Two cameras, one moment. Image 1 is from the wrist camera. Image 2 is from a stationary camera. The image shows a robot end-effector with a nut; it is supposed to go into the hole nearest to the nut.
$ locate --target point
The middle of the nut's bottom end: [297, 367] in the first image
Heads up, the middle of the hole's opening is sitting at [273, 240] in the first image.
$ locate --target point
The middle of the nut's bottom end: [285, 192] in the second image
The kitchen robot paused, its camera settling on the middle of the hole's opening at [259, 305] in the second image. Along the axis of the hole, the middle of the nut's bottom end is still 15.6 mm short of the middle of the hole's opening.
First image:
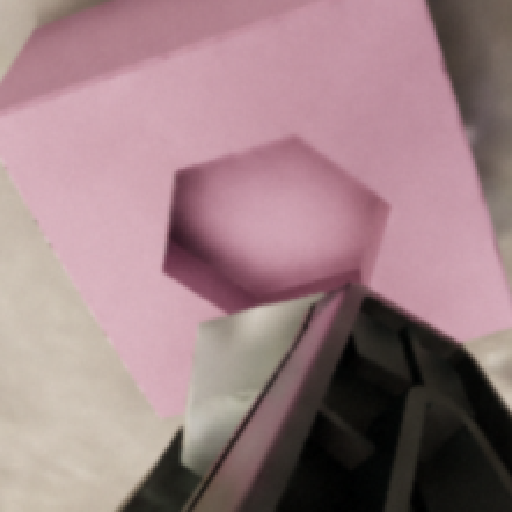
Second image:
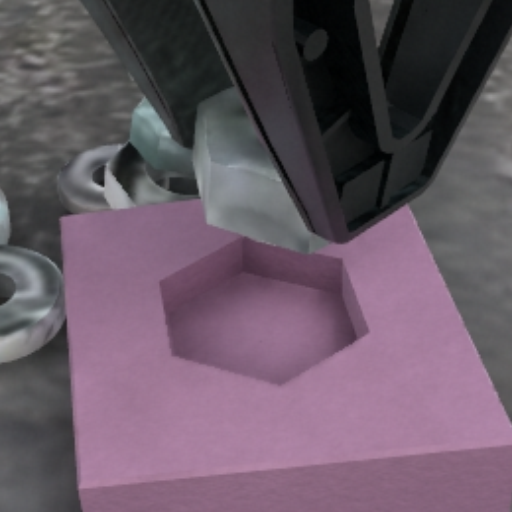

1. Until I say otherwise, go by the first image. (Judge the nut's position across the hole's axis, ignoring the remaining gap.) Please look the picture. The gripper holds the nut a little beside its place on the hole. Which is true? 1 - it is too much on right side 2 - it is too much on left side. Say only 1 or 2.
1

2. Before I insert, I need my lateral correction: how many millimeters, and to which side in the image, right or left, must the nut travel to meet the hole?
2.3 mm, left

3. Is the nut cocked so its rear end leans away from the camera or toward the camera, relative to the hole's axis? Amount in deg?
Away, 7°

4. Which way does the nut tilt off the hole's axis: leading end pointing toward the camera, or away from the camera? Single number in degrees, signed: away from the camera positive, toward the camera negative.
-7

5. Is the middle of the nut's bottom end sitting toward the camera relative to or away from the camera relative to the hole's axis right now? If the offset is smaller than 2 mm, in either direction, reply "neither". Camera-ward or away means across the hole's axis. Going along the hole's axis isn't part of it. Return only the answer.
Away
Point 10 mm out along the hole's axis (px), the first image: [272, 303]
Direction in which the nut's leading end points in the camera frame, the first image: [-0.01, -0.54, 0.84]
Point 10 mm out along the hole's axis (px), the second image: [256, 241]
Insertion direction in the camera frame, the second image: [0.17, 0.80, 0.58]
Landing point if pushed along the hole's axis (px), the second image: [287, 295]
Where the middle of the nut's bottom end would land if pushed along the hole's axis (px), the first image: [296, 263]
